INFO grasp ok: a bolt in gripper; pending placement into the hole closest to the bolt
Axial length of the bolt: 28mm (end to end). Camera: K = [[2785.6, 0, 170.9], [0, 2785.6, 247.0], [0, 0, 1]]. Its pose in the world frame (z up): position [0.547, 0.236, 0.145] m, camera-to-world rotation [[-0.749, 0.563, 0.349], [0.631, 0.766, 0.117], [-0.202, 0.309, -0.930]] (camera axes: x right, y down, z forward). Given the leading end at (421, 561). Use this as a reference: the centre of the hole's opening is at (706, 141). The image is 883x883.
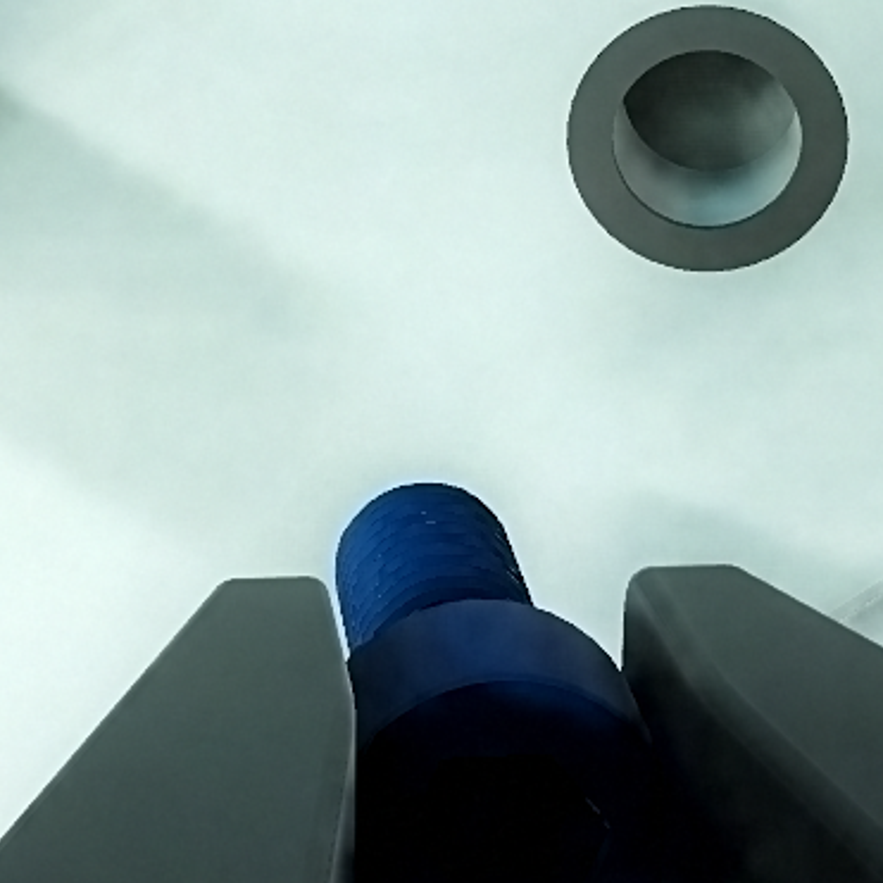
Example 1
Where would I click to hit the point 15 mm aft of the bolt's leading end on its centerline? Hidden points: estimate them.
(460, 692)
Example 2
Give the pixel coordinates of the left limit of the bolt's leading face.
(333, 548)
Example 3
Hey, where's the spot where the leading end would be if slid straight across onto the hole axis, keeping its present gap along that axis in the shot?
(699, 224)
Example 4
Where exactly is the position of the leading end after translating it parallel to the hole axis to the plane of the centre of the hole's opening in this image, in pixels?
(452, 453)
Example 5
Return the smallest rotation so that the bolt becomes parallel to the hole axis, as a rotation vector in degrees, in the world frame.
[5, 12, 0]
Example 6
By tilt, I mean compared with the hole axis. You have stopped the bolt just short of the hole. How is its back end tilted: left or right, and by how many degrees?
Right, 11.8°
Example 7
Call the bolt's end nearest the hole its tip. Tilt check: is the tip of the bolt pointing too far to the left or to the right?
left
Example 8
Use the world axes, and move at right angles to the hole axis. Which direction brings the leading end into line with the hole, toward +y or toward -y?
-y
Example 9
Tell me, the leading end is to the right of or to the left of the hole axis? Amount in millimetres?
9 mm left
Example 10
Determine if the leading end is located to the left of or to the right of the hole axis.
left
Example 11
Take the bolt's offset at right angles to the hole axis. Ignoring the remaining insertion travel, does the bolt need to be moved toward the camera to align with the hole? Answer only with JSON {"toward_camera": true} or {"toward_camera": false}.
{"toward_camera": true}
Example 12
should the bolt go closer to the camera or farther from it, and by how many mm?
closer to the camera, 18 mm
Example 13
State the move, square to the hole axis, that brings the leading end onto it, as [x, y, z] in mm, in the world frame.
[-19.7, -5.5, 0.0]
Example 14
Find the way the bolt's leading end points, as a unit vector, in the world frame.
[0.21, -0.09, -0.97]
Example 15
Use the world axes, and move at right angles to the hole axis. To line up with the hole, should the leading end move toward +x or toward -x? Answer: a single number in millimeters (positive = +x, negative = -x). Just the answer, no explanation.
-20
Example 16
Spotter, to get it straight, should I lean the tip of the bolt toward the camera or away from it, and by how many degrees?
Toward the camera, 6.0°
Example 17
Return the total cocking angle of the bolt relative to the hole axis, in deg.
13.2
